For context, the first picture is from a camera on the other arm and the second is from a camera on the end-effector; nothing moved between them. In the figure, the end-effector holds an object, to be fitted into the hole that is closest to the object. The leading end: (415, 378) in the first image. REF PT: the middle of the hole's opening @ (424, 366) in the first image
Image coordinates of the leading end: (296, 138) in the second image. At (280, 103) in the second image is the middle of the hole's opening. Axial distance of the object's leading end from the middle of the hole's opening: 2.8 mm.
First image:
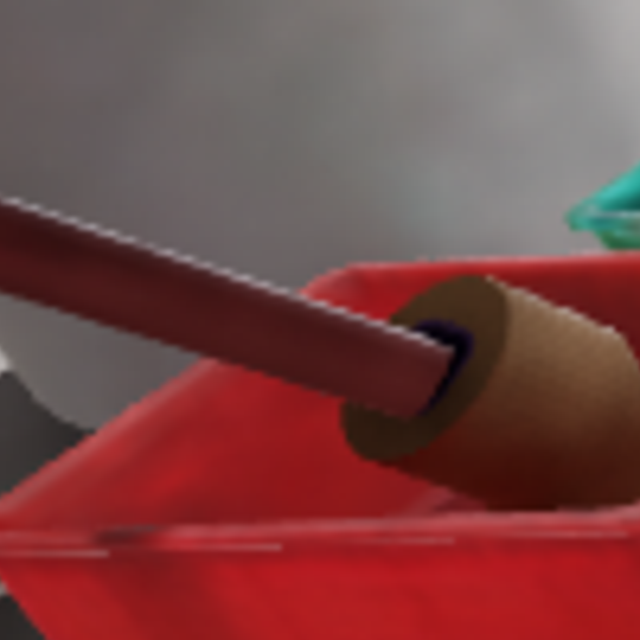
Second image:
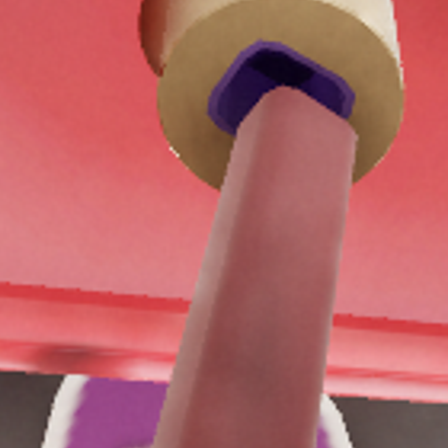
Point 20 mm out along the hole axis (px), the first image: (321, 326)
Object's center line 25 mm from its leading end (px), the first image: (272, 331)
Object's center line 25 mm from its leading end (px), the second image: (277, 231)
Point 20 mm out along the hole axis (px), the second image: (281, 175)
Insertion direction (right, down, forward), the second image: [-0.02, -0.46, 0.89]
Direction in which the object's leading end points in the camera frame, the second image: [0.09, -0.45, 0.89]
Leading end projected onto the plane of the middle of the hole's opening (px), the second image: (295, 128)
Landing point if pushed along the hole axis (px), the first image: (430, 383)
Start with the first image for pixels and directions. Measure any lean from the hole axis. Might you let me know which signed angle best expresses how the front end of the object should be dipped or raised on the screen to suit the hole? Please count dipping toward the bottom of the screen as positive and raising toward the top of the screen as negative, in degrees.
+3°
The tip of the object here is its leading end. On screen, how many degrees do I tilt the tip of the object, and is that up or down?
3°, down
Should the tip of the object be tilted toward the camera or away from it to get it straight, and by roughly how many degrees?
Away from the camera, 6°
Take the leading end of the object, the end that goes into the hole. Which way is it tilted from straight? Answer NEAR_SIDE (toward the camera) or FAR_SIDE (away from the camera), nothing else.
NEAR_SIDE
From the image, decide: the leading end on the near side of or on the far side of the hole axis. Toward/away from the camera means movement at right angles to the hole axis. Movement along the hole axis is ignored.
Near side
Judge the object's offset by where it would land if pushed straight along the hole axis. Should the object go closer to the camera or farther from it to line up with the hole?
Farther
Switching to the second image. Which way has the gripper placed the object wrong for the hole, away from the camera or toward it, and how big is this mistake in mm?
Away from the camera, 4.5 mm.
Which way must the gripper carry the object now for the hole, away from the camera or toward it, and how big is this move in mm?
Toward the camera, 4.5 mm.
